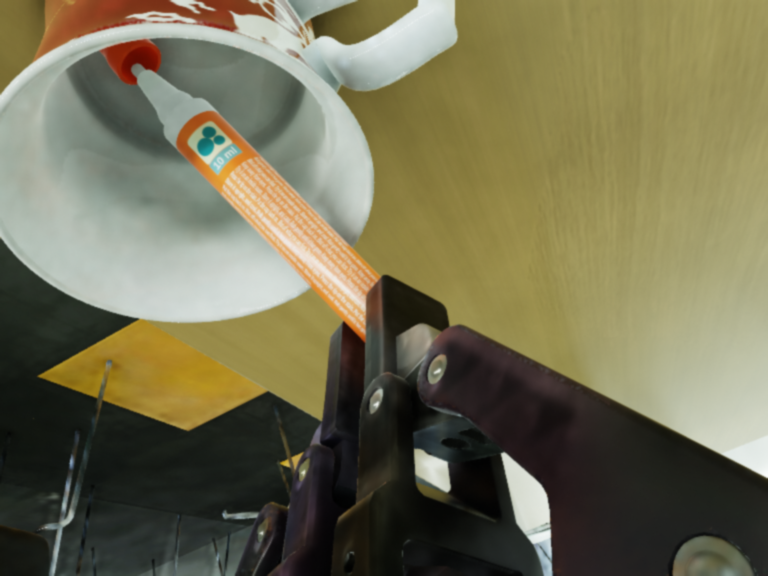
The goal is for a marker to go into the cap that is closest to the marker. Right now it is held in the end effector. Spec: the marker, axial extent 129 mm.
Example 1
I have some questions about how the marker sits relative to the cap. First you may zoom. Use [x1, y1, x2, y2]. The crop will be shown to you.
[80, 10, 210, 140]
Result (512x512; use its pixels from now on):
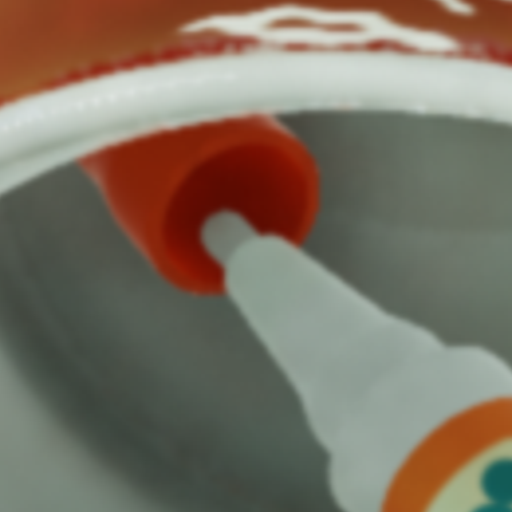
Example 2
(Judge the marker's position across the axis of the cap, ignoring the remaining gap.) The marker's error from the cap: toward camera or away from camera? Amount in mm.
Toward camera, 2.5 mm.
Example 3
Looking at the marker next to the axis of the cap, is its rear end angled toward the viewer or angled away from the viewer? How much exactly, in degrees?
Toward, 2 degrees
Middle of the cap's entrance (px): (237, 214)
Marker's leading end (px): (216, 225)
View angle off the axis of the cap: 52 degrees
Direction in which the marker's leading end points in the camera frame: [-0.70, -0.70, 0.12]
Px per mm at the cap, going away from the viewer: 9.4
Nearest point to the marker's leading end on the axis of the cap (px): (250, 227)
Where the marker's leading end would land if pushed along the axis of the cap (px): (203, 212)
